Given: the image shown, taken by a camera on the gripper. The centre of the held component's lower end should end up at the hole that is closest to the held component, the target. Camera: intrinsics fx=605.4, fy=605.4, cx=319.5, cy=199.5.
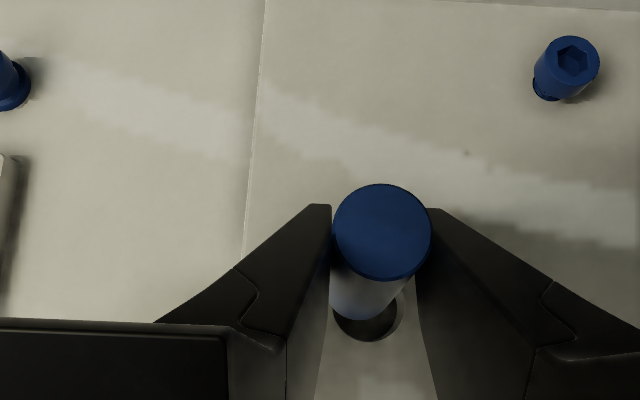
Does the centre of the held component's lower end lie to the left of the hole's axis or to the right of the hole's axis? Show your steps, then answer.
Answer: Leading end at (358, 285), hole at (368, 304)
Gap along the axis ≈ 1.3 mm
Pushed straight in, it lands at (358, 286)
Its miss has a component of 10.0 px left
Scale that way ≈ 4.25 px/mm
Offset = 10.0 / 4.25 = 2.4 mm
Final answer: Left
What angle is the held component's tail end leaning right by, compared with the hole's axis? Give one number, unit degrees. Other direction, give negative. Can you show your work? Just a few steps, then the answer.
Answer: Leading end at (358, 285)
30 mm back along its center line: (371, 257)
If it were straight, that would be at (368, 271)
The difference has a component of 3.4 px right
At about 5.36 px/mm, that's 3.4 / 5.36 = 0.6 mm
Its tail end leans asin(0.6 / 30) = 1° that way, so its leading end points left
Final answer: 1
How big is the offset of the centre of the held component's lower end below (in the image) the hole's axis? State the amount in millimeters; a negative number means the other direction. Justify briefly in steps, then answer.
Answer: Leading end at (358, 285), hole at (368, 304)
Gap along the axis ≈ 1.3 mm
Pushed straight in, it lands at (358, 286)
Its miss has a component of 18.2 px toward the top of the picture
Scale that way ≈ 4.29 px/mm
Offset = 18.2 / 4.29 = 4.2 mm
Final answer: -4.2
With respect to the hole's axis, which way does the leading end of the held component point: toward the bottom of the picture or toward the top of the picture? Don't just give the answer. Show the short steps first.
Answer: Leading end at (358, 285)
30 mm back along its center line: (371, 257)
If it were straight, that would be at (368, 271)
The difference has a component of 13.8 px toward the top of the picture
At about 5.35 px/mm, that's 13.8 / 5.35 = 2.6 mm
Its tail end leans asin(2.6 / 30) = 5° that way, so its leading end points toward the bottom of the picture
Final answer: Down
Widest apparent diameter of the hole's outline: 73 px
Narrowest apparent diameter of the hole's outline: 71 px
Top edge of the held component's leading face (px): (357, 252)
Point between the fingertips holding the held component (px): (364, 232)
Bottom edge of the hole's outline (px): (369, 341)
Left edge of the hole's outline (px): (332, 304)
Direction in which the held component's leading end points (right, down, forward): [-0.02, 0.31, 0.95]
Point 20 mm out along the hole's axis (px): (375, 298)
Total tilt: 5°
